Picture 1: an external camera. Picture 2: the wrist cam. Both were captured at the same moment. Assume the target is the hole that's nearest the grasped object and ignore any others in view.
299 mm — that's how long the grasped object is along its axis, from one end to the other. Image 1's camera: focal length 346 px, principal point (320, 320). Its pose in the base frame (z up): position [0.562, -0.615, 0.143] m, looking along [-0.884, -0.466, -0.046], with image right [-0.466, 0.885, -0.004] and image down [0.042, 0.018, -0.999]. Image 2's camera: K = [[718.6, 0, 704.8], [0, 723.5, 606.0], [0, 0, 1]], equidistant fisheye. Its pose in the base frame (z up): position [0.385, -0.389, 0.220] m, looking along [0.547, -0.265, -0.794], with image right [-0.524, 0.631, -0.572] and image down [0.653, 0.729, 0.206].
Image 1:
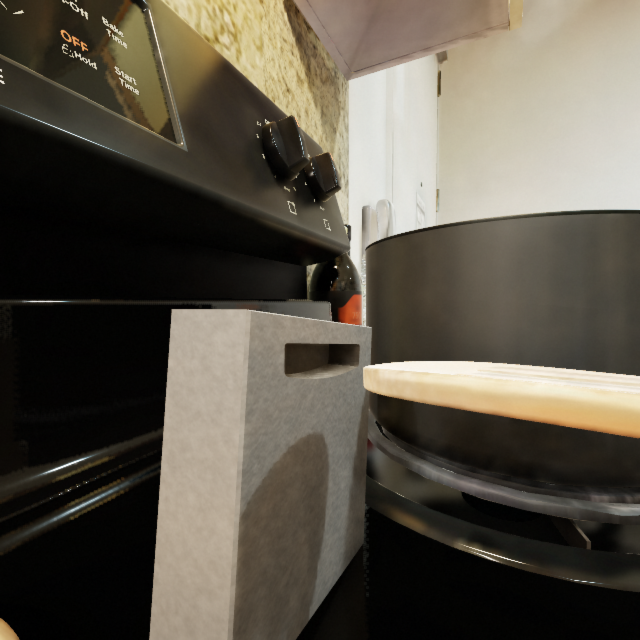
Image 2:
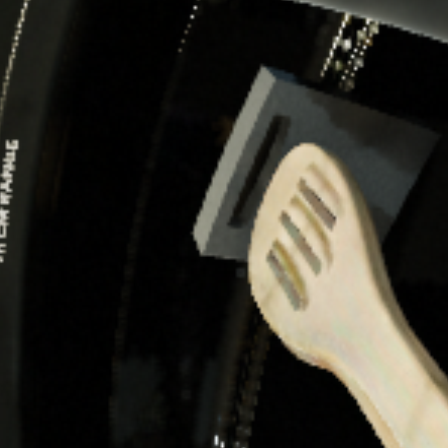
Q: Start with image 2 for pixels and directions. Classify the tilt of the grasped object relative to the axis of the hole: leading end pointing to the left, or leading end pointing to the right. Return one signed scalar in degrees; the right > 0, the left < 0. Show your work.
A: Leading end at (272, 192)
50 mm back along its center line: (307, 249)
If it were straight, that would be at (309, 248)
The difference has a component of 2.1 px to the left
At about 3.2 px/mm, that's 2.1 / 3.2 = 0.7 mm
Its rear end leans asin(0.7 / 50) = 1° that way, so its leading end points to the right
Final answer: 1
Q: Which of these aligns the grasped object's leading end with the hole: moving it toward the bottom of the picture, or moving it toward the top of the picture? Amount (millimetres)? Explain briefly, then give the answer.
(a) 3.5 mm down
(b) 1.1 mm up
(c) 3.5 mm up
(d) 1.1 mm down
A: Leading end at (272, 192), hole at (260, 173)
Gap along the axis ≈ 13.2 mm
Pushed straight in, it lands at (264, 179)
Its miss has a component of 7.6 px toward the bottom of the picture
Scale that way ≈ 2.19 px/mm
Offset = 7.6 / 2.19 = 3.5 mm
Final answer: c
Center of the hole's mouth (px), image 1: (329, 360)
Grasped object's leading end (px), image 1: (370, 374)
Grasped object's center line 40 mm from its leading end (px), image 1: (554, 389)
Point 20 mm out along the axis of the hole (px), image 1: (399, 366)
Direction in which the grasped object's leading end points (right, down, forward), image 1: [-0.88, 0.00, 0.47]
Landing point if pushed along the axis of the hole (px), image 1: (325, 370)
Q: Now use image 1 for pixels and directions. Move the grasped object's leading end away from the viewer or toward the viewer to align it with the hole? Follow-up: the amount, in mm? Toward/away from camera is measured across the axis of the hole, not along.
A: Away, 2.0 mm
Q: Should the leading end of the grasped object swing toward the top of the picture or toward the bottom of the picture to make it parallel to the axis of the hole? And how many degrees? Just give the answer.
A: Up, 1°
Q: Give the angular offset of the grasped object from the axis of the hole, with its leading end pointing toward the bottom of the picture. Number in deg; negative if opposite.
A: 1
